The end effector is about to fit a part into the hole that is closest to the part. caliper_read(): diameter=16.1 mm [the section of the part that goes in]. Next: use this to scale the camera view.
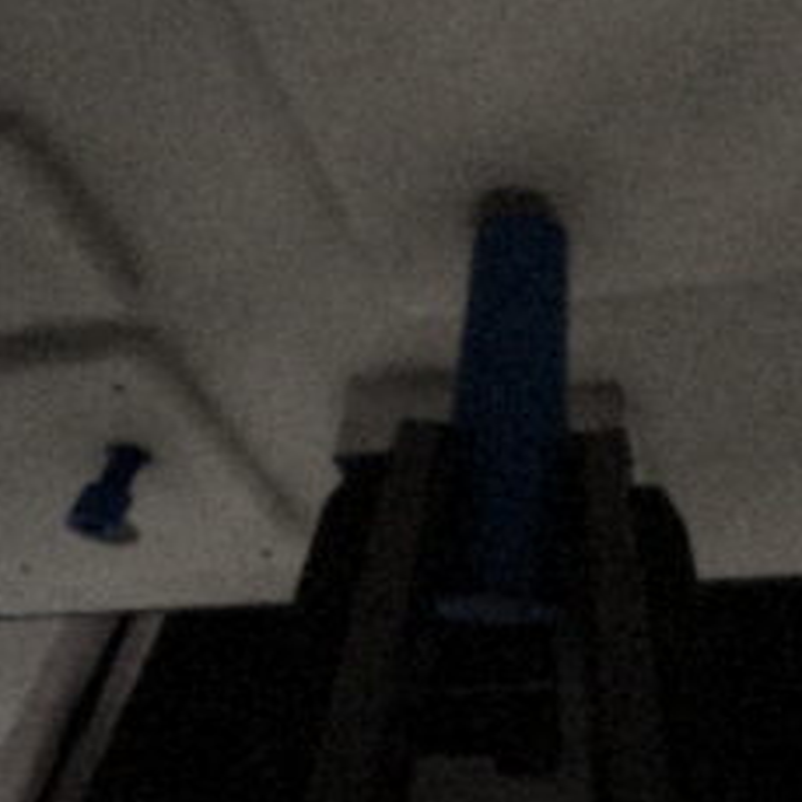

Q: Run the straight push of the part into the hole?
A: Not yet. Swing the part's rear end 10° toward the camera, pivoting on its leading end. Shift the part 2 mm left and 8 mm away from the camera. Then guide it straight in.
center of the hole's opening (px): (513, 221)
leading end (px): (521, 236)
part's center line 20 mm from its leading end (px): (514, 352)
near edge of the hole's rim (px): (515, 187)
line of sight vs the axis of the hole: 44°
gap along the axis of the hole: 12 mm
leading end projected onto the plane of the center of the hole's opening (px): (524, 188)
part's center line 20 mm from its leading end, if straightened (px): (514, 339)
